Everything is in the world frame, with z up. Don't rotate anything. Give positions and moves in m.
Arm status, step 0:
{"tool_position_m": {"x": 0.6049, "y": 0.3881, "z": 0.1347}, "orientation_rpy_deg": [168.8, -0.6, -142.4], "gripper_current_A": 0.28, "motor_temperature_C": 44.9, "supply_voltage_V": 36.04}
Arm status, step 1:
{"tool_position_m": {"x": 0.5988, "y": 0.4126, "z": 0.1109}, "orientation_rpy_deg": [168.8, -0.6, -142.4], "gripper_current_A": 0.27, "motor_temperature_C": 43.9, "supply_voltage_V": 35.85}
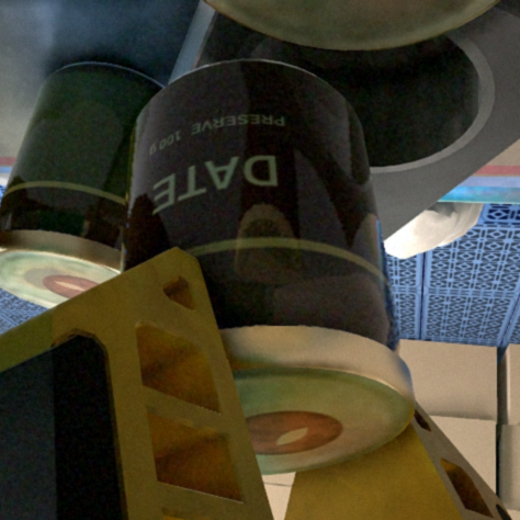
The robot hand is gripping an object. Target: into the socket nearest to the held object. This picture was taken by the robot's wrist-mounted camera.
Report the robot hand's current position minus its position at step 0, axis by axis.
{"x": -0.0061, "y": 0.0245, "z": -0.0238}
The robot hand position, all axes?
{"x": 0.5988, "y": 0.4126, "z": 0.1109}
